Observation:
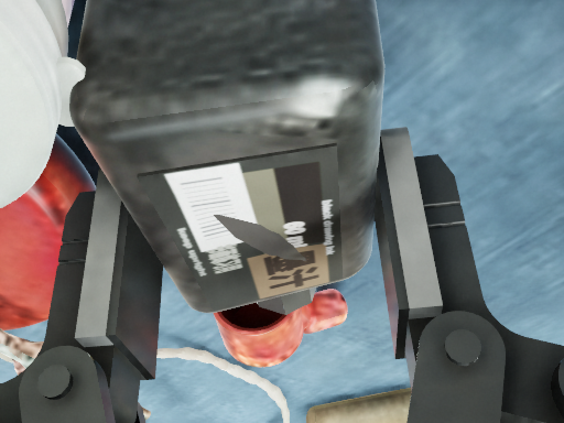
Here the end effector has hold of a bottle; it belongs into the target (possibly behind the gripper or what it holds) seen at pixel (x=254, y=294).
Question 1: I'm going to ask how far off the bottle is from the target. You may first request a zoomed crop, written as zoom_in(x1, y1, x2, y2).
zoom_in(120, 73, 470, 423)
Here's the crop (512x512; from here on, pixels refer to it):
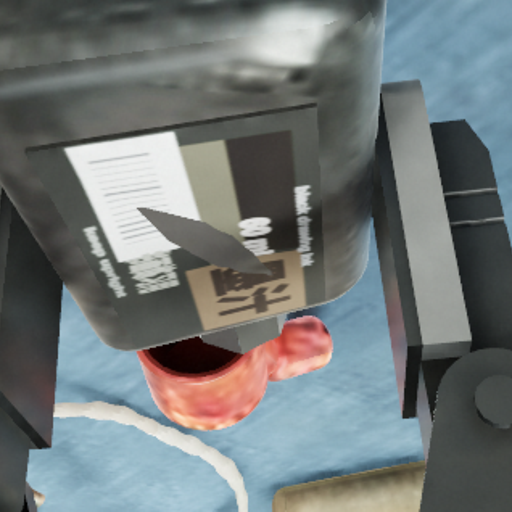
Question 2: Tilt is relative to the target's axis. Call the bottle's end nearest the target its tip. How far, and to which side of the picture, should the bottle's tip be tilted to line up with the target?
2° to the left
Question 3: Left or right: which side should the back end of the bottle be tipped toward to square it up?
Right
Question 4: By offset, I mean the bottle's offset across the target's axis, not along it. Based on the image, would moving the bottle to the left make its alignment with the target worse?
No
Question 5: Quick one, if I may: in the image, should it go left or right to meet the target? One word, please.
left
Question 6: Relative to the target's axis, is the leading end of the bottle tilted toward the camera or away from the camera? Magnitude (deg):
10° away
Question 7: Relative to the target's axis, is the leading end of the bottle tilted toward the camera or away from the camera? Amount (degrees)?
10° away
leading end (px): [239, 303]
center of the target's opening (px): [196, 324]
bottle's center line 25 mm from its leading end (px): [225, 248]
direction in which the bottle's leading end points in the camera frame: [0.10, 0.46, 0.88]
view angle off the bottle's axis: 22°
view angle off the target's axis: 31°
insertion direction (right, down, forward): [0.10, 0.61, 0.79]
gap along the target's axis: 5 mm
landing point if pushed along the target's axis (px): [242, 316]
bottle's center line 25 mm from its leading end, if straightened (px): [224, 225]
